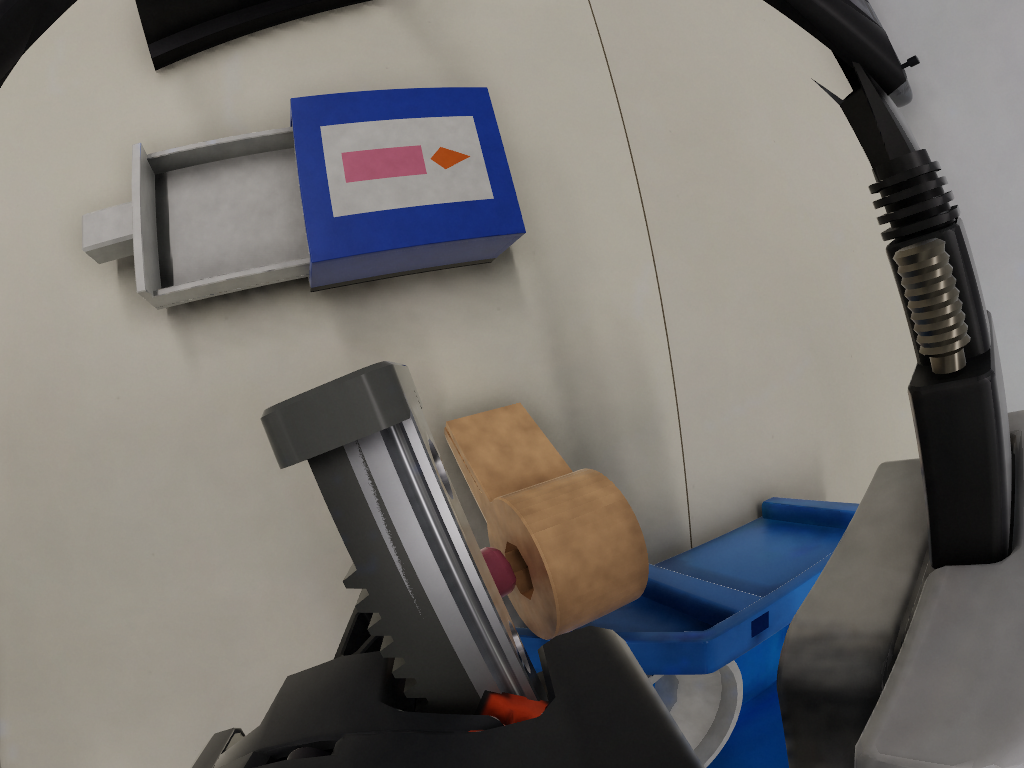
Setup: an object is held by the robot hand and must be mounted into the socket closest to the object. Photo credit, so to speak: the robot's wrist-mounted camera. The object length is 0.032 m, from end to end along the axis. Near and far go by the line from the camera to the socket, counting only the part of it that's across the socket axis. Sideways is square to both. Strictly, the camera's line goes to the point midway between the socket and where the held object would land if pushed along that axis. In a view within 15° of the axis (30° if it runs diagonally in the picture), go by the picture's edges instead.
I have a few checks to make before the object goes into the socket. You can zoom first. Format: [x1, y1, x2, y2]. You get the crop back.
[440, 510, 590, 660]
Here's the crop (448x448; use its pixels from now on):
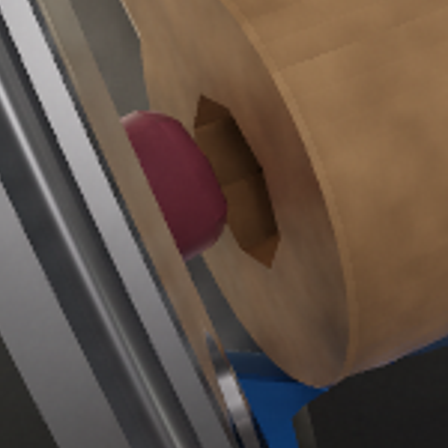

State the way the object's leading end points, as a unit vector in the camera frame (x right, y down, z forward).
[0.83, -0.35, 0.44]

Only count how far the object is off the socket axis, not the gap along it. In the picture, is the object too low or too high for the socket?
It's too high in the picture.

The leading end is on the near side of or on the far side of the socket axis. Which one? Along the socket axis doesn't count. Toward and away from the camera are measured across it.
Far side

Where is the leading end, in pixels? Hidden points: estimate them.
(192, 168)

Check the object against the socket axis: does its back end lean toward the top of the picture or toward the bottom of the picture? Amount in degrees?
Down, 9 degrees

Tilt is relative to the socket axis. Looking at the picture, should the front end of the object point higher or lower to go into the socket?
lower

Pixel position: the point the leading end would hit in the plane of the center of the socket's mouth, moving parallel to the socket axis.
(219, 158)

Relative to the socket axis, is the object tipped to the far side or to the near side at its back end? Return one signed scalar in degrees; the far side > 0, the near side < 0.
0

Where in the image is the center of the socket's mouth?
(234, 181)

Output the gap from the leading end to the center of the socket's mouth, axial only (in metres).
0.003 m

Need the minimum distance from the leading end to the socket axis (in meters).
0.003 m

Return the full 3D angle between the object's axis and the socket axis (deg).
9 degrees
